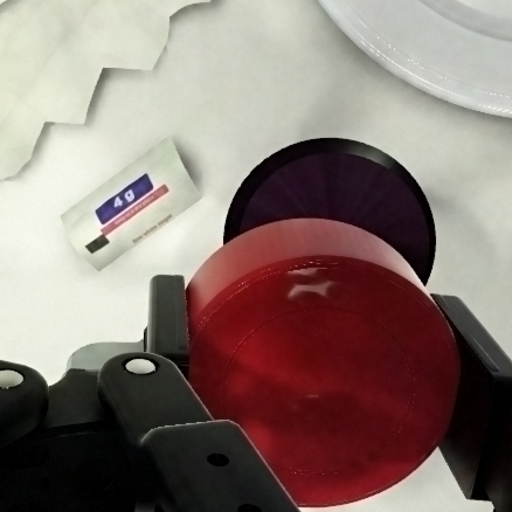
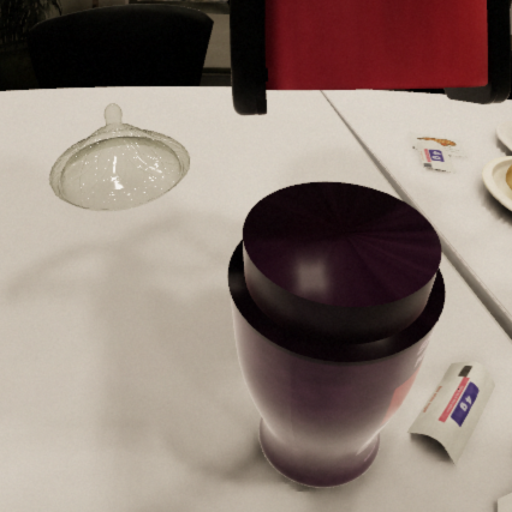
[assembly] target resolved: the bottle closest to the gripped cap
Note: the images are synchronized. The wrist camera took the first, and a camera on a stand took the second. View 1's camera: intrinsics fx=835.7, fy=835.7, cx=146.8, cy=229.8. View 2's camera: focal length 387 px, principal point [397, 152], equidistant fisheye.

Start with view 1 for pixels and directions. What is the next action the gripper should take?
Tilt the gripped cap's tail end 5 deg to the left and 15 deg toward the top of the picture, pivoting on its leading end. Shift the gripped cap 8.1 mm to the right and 15.6 mm toward the top of the picture. Then push it straight on.
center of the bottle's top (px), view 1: [332, 246]
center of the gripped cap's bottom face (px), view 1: [301, 338]
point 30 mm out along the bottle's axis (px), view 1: [346, 260]
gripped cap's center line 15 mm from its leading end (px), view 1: [312, 376]
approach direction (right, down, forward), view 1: [0.13, -0.07, 0.99]
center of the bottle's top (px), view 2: [343, 232]
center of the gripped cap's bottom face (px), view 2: [373, 84]
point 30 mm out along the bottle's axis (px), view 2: [364, 94]
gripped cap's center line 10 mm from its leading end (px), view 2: [373, 39]
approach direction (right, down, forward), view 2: [-0.18, 0.90, 0.40]
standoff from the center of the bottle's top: 27.6 mm
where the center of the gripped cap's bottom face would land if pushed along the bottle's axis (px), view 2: [355, 191]
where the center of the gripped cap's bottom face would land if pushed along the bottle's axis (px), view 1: [294, 315]

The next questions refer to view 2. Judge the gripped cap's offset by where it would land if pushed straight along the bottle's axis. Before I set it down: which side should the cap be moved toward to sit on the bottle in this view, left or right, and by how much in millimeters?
Left, 1.4 millimeters

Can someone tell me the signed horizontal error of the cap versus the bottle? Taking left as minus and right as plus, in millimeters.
+1.4 mm

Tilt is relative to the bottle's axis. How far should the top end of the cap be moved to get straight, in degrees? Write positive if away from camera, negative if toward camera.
-12°

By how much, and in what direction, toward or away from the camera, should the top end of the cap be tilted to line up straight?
12° toward the camera
